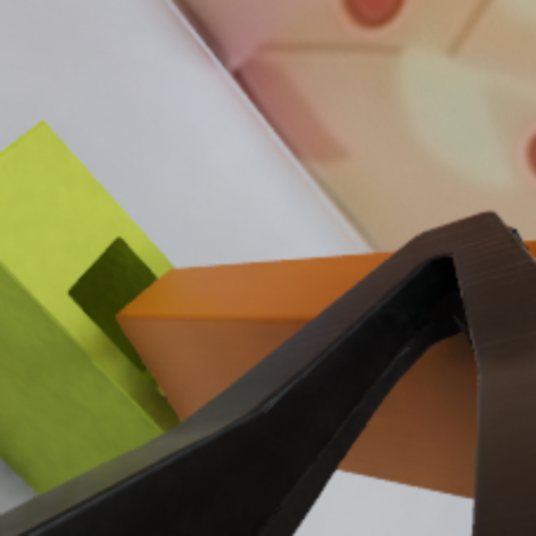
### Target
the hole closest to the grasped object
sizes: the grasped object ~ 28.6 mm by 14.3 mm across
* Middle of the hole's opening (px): [146, 320]
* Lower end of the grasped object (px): [181, 352]
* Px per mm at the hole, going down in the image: 5.3
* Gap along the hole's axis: 4.9 mm
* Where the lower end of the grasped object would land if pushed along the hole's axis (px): [165, 358]
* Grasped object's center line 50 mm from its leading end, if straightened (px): [378, 277]
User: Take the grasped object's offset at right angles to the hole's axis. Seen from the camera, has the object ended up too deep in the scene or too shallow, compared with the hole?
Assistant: Too deep
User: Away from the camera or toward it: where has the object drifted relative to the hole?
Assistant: Away from it
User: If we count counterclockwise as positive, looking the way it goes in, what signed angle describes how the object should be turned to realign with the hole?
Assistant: 7°
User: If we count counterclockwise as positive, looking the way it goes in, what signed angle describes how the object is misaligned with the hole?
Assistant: -7°
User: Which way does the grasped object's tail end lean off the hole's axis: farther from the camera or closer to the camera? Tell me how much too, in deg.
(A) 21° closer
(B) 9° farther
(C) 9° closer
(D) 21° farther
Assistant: C
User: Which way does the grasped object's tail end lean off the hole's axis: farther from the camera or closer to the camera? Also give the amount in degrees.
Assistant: Closer, 9°
